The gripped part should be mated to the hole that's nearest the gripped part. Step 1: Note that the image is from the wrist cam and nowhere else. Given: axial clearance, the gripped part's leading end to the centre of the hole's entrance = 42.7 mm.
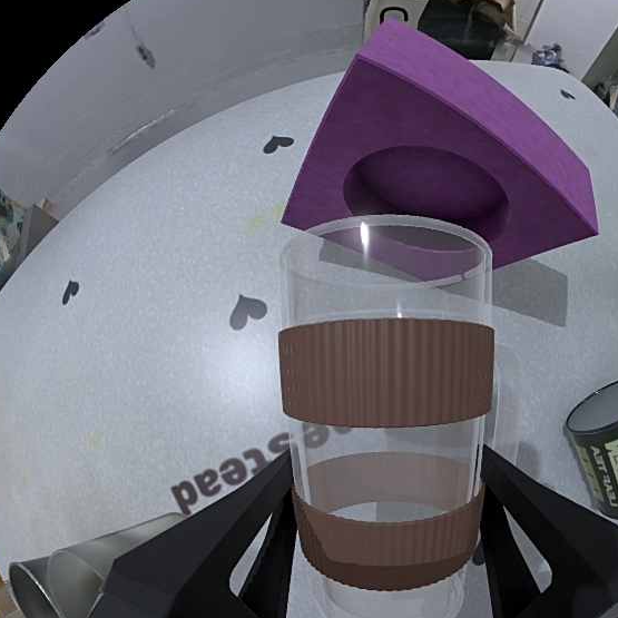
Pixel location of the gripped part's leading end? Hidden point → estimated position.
(384, 260)
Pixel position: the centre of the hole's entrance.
(425, 209)
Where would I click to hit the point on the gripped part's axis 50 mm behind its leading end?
(387, 407)
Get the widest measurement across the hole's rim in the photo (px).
170 px
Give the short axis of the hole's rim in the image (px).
103 px
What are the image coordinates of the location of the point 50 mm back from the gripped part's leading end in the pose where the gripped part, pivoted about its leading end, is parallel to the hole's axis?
(348, 404)
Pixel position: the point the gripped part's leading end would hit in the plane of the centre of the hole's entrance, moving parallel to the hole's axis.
(408, 173)
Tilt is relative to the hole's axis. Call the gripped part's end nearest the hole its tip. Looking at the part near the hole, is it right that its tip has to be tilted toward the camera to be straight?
No
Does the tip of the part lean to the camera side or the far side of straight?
It leans to the camera side, by 9°.
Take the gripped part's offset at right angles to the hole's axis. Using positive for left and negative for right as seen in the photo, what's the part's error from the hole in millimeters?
+10.6 mm
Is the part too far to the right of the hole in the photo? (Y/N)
N
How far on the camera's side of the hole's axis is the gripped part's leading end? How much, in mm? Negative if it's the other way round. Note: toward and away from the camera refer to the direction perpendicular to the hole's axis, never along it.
20.8
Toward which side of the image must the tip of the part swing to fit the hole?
Right
